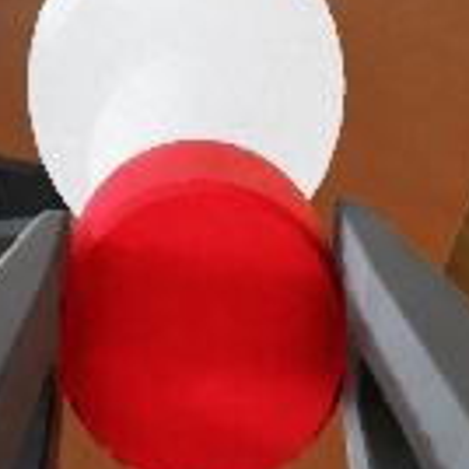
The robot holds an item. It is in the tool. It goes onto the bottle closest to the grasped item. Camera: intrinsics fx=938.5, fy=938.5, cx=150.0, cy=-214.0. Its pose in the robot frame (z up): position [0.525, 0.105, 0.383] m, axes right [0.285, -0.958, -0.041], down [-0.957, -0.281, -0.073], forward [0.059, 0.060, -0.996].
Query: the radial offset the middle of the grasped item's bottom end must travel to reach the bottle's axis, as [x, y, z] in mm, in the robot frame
[-4.1, 0.8, 0.0]
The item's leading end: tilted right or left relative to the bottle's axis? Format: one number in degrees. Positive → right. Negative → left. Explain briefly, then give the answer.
Leading end at (198, 273)
10 mm back along its center line: (201, 313)
If it were straight, that would be at (199, 314)
The difference has a component of 1.7 px right
At about 9.33 px/mm, that's 1.7 / 9.33 = 0.2 mm
Its rear end leans asin(0.2 / 10) = 1° that way, so its leading end points left
=> -1
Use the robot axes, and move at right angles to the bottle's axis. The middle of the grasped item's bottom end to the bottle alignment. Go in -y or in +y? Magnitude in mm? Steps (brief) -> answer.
Move right ≈ -2.0 mm, along [0.29, -0.96, 0.00]
Move away from the camera ≈ 3.7 mm, along [-0.96, -0.29, 0.00]
y: -2.0 × -0.96 + 3.7 × -0.29 = 0.8 mm
=> +y, 0.8 mm
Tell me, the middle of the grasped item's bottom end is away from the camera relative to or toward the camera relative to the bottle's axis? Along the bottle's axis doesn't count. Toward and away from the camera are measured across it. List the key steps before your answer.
Leading end at (198, 273), bottle at (183, 224)
Gap along the axis ≈ 24.3 mm
Pushed straight on, it lands at (196, 198)
Its miss has a component of 26.6 px toward the camera
Scale that way ≈ 7.18 px/mm
Offset = 26.6 / 7.18 = 3.7 mm
=> toward
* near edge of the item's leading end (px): (198, 137)
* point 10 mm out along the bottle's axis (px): (182, 254)
